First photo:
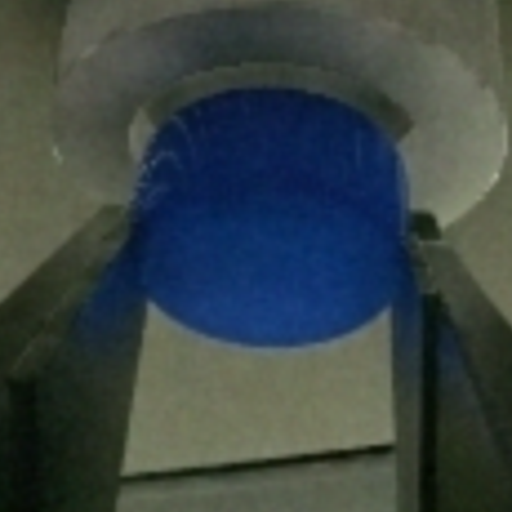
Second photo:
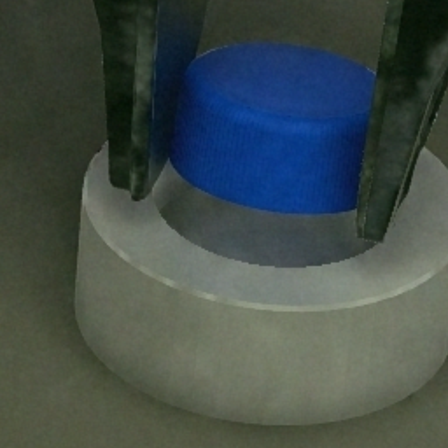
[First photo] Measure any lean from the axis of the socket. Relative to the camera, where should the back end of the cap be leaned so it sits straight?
Away from the camera

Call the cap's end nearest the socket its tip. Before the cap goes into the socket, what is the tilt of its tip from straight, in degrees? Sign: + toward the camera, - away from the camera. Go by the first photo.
-10°
